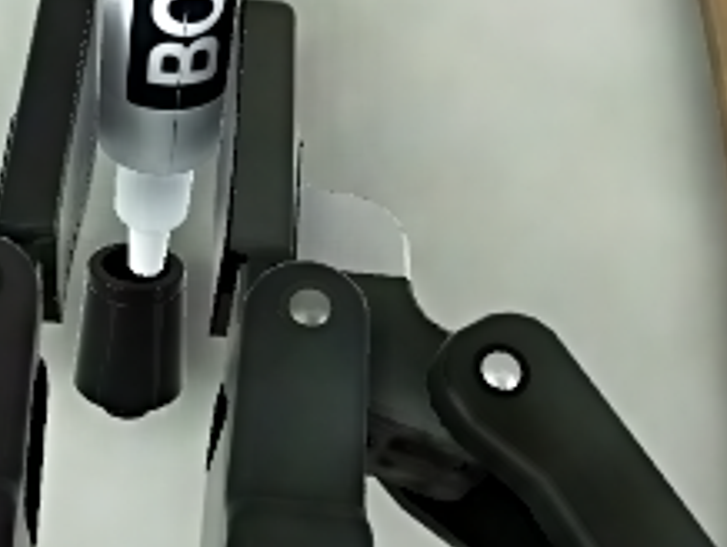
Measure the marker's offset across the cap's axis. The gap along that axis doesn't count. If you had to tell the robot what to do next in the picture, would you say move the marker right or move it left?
I'd say move it left.
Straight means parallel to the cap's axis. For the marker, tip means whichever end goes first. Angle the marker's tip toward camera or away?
toward
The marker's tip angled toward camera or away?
away
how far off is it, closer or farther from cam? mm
closer, 5.9 mm
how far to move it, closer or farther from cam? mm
farther, 5.9 mm
